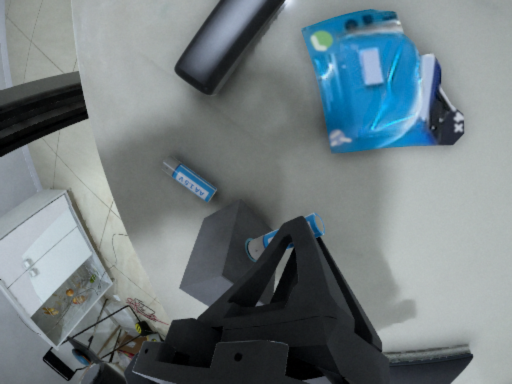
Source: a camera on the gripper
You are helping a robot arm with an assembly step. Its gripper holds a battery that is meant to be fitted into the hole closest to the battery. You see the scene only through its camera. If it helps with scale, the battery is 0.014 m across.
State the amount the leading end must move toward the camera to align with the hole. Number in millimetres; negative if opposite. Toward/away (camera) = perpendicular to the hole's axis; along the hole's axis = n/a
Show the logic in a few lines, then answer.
Leading end at (253, 251), hole at (253, 250)
Gap along the axis ≈ 6.1 mm
Pushed straight in, it lands at (246, 253)
Its miss has a component of 7.8 px toward the camera
Scale that way ≈ 0.83 px/mm
Offset = 7.8 / 0.83 = 9.4 mm
Final answer: -9.4
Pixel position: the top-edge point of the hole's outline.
(249, 240)
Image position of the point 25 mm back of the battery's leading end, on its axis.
(284, 238)
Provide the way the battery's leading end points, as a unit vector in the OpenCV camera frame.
[-0.76, 0.42, 0.49]
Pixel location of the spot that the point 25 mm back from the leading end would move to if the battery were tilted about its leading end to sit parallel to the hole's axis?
(284, 238)
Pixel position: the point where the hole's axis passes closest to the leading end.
(260, 247)
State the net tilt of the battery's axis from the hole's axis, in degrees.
1 degree
